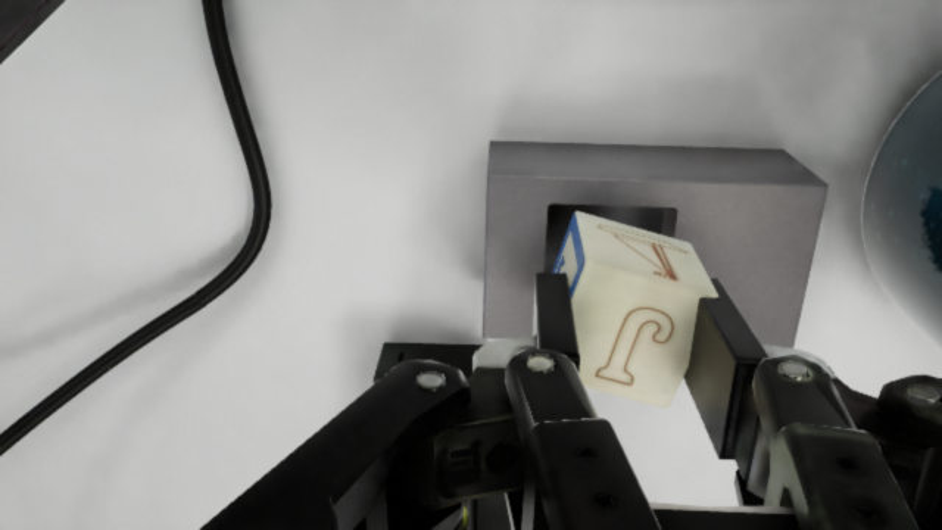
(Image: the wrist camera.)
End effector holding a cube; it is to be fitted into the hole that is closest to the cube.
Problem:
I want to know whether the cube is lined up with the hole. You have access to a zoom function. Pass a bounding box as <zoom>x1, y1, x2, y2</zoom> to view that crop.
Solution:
<zoom>490, 200, 740, 450</zoom>
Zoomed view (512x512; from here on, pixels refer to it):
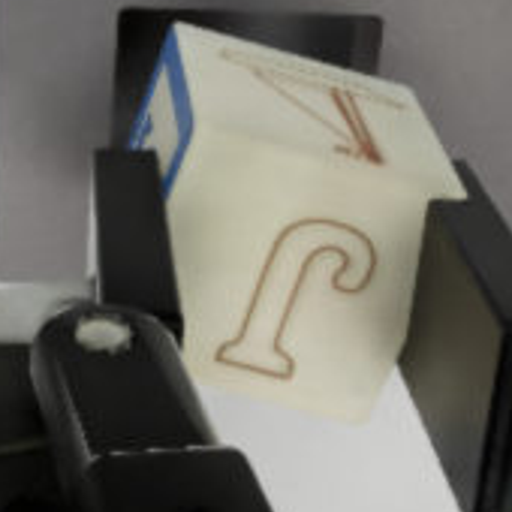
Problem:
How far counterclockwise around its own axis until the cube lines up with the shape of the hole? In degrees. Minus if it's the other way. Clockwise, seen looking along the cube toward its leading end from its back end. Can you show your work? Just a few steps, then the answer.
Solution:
Across its leading end, its midline runs from [132, 127] to [365, 192]
Matched to the hole, that would run from [126, 155] to [373, 164]
So it's rolled about 15° clockwise
Answer: 15
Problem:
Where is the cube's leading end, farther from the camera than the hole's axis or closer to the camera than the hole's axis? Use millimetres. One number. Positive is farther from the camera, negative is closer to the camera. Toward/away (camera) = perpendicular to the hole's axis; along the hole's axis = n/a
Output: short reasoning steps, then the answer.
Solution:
Leading end at [249, 160], hole at [239, 131]
Gap along the axis ≈ 8.2 mm
Pushed straight in, it lands at [241, 132]
Its miss has a component of 2.2 px farther from the camera
Scale that way ≈ 7.24 px/mm
Offset = 2.2 / 7.24 = 0.3 mm
Answer: 0.3
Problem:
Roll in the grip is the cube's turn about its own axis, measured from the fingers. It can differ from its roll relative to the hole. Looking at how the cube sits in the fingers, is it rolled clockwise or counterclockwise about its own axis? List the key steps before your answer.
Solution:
Across its leading end, its midline runs from [132, 127] to [365, 192]
Square in the fingers, that would run from [126, 155] to [373, 164]
So it's rolled about 15° clockwise
Answer: clockwise
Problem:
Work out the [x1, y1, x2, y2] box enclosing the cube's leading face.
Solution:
[95, 17, 412, 292]
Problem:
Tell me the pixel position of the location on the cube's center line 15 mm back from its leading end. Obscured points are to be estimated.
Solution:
[265, 217]
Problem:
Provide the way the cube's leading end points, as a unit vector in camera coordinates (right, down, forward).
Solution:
[0.05, -0.42, 0.91]
